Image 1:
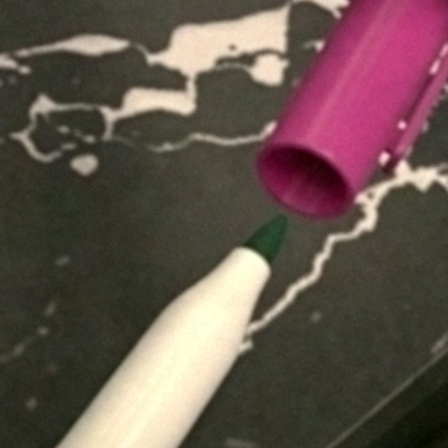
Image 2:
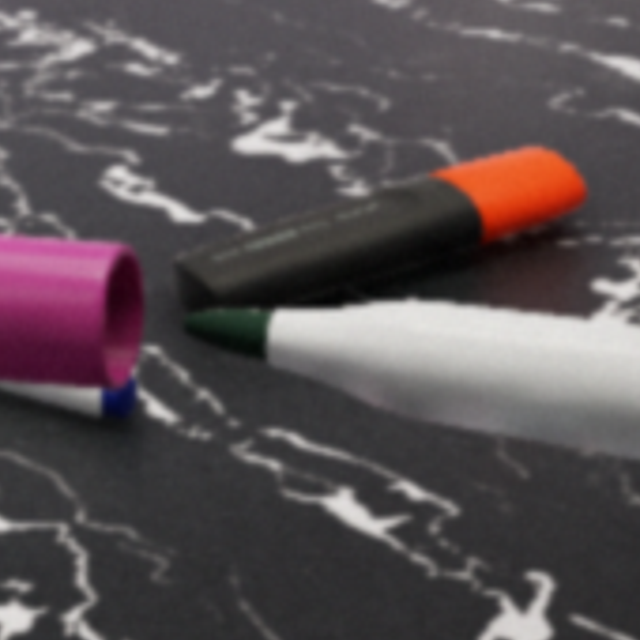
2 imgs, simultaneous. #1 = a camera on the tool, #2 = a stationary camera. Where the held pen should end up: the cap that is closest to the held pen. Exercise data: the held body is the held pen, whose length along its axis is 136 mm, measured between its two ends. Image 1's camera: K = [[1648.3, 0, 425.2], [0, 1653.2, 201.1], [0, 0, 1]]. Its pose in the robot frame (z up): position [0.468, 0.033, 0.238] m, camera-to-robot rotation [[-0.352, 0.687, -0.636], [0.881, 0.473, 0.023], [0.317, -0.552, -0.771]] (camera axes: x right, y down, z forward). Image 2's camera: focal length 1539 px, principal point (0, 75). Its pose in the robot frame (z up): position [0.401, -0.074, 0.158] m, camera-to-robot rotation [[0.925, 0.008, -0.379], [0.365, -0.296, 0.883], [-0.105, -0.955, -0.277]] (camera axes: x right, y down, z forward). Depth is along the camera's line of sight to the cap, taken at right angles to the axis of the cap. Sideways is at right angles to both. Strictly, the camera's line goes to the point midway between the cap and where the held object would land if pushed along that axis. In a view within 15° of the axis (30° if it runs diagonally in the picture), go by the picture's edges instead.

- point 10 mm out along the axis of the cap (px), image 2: (256, 328)
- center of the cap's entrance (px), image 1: (304, 181)
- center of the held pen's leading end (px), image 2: (183, 323)
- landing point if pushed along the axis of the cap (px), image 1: (304, 183)
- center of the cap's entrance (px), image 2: (123, 317)
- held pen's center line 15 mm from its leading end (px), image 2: (389, 354)
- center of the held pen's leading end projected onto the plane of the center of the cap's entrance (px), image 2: (123, 318)
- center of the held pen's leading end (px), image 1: (285, 215)

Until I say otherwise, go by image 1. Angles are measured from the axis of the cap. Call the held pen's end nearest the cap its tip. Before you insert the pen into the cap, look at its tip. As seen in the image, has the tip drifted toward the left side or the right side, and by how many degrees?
The right side, 4 degrees

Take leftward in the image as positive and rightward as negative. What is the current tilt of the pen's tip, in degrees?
-4°

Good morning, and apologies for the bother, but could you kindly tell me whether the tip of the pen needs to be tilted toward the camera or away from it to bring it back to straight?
Away

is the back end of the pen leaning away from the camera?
yes
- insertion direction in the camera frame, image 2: [-0.93, -0.02, 0.38]
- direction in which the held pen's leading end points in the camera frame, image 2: [-0.90, -0.07, 0.44]

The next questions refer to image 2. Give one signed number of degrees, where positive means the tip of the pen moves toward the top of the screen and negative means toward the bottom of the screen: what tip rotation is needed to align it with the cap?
-4

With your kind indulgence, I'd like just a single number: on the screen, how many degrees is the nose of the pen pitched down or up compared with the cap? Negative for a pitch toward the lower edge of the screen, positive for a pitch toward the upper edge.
+4°
